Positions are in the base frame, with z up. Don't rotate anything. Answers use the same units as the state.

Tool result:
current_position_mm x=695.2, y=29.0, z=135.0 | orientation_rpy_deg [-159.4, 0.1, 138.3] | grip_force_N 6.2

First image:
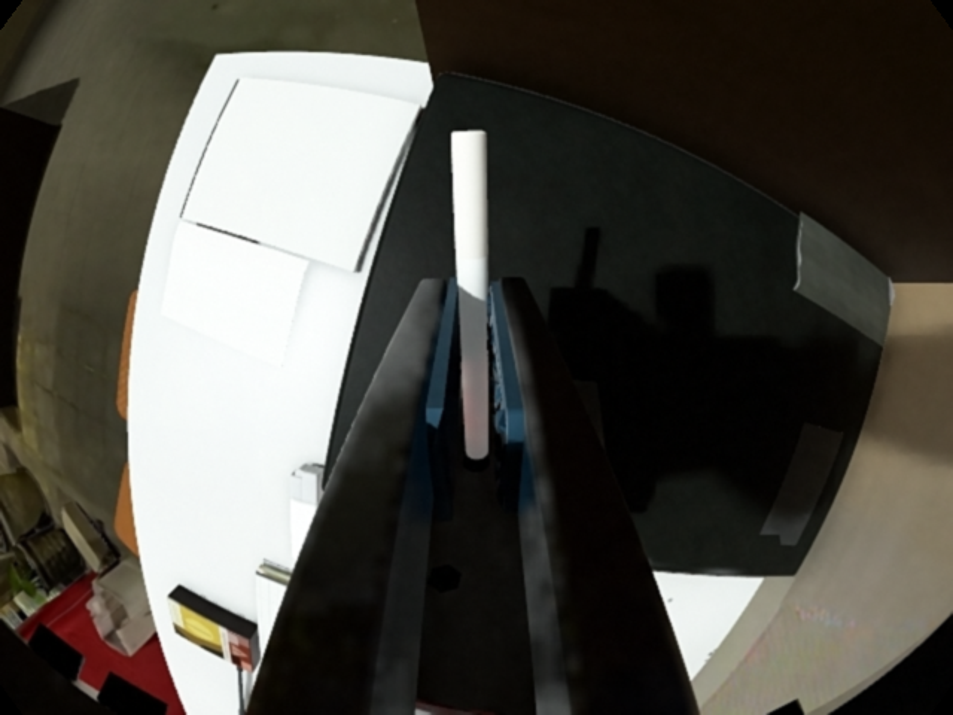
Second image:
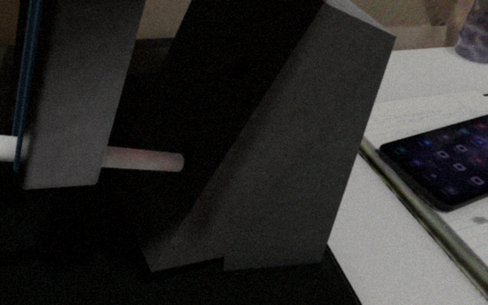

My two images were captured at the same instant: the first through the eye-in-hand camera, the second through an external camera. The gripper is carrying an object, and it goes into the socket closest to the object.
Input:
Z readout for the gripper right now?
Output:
135.0
